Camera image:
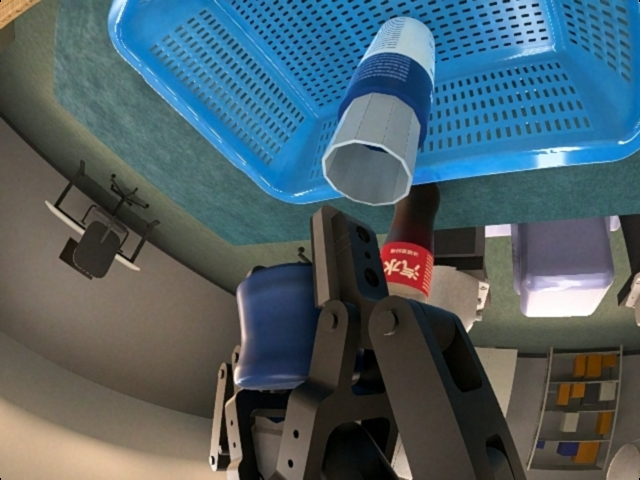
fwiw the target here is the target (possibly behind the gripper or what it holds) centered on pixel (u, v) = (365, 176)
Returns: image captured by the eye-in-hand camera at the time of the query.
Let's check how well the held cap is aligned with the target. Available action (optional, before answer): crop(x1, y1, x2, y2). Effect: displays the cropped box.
crop(100, 80, 450, 430)
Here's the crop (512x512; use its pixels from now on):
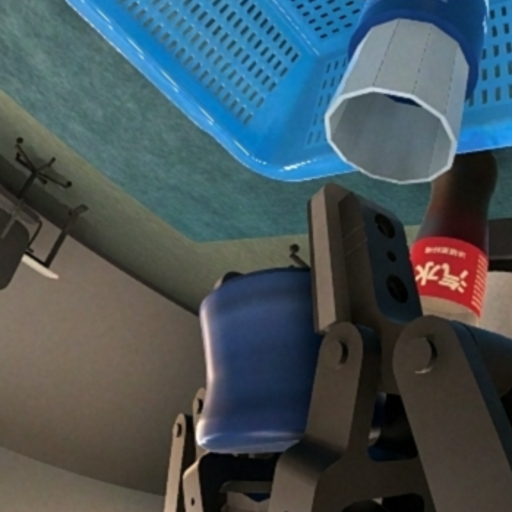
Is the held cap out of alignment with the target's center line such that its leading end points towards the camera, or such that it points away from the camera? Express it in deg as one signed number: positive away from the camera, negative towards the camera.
+10
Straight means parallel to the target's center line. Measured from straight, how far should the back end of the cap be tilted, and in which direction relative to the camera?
10°, away from the camera
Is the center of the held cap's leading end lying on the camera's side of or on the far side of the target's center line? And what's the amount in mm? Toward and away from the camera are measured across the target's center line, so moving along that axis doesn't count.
far side, 21 mm
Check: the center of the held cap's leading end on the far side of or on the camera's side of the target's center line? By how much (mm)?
far side, 21 mm
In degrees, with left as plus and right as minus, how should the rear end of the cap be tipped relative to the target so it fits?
+25°
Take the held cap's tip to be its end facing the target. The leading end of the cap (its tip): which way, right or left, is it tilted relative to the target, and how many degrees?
Left, 25°
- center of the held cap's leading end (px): (283, 303)
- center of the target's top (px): (388, 141)
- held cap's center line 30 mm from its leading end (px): (294, 412)
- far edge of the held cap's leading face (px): (281, 329)
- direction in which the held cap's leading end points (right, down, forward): [-0.13, -0.83, 0.54]
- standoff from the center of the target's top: 48 mm
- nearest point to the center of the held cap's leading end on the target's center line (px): (337, 298)
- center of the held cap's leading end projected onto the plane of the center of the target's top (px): (336, 167)
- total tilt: 27 deg
